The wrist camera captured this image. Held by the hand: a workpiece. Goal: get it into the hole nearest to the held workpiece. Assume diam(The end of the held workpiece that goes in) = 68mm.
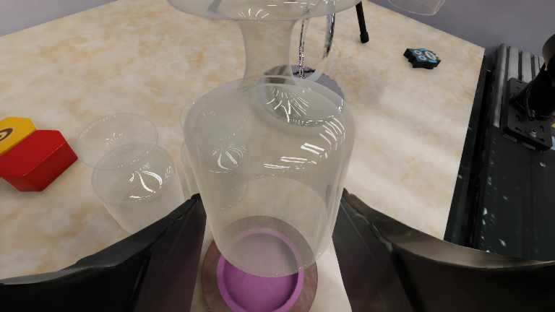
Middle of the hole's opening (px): [261, 269]
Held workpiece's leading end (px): [273, 217]
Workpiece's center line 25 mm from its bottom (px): [272, 188]
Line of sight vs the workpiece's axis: 36 degrees
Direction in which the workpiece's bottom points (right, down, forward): [0.01, 0.75, 0.66]
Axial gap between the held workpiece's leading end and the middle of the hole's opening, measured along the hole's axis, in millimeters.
Hard to tell from nearly end-on: probably 104 to 132 mm. A side view would settle it.
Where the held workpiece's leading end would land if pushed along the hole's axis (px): [256, 269]
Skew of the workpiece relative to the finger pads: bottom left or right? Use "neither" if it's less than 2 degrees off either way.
neither
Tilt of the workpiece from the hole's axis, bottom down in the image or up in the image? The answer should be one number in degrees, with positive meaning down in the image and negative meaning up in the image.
+11
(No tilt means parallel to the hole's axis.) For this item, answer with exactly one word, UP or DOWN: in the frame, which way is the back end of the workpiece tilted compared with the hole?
UP
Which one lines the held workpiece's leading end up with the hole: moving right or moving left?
Right
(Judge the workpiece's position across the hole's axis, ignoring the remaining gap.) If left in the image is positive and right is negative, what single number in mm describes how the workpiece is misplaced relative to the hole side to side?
+5 mm
